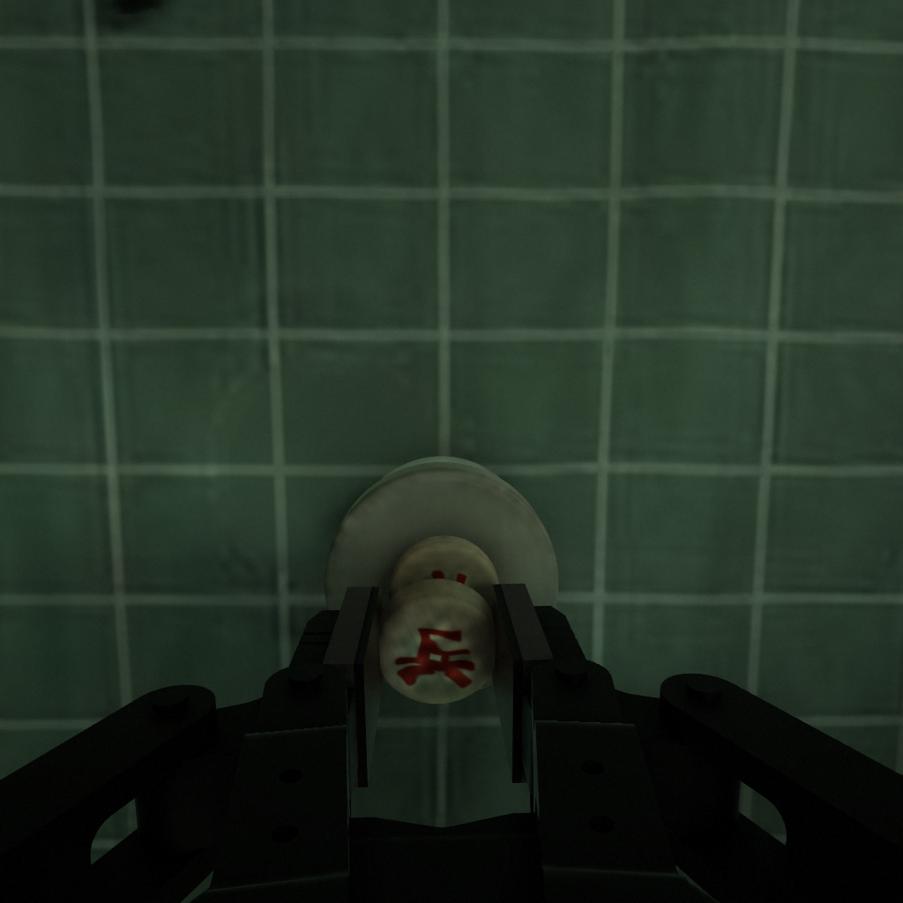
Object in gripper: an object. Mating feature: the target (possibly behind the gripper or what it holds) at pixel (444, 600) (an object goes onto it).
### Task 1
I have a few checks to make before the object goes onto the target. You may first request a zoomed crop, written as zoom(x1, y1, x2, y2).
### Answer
zoom(310, 480, 590, 760)
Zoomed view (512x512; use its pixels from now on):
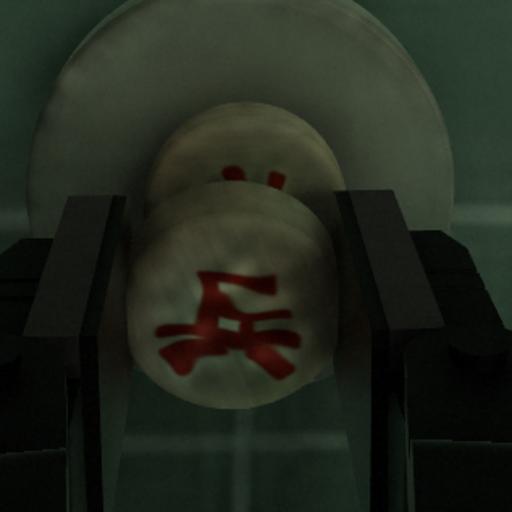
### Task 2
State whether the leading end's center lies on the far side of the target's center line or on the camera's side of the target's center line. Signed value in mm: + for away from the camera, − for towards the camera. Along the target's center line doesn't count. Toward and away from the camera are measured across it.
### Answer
+4
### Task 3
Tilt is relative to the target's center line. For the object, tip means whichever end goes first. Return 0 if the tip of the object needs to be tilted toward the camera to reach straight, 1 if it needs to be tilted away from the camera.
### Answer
1
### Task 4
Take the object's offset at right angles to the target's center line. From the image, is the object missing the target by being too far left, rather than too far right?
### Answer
Yes
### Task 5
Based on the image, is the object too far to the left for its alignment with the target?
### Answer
Yes
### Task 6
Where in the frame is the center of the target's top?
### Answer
(246, 219)
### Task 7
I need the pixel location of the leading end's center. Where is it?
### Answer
(231, 271)
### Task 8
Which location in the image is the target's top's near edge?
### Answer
(245, 118)
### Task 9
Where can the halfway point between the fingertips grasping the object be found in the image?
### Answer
(233, 297)
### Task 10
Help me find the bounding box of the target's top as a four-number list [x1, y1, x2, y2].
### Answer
[142, 119, 346, 316]
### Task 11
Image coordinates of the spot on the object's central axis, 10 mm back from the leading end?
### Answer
(232, 319)
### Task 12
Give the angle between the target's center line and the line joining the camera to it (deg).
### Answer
19
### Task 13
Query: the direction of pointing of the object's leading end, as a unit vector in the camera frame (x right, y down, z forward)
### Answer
[-0.03, -0.31, 0.95]
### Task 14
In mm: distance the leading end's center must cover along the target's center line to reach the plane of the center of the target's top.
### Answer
5 mm
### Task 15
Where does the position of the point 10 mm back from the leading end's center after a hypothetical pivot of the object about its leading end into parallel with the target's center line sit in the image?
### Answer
(231, 304)
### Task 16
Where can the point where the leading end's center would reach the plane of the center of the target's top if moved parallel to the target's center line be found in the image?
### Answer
(232, 255)
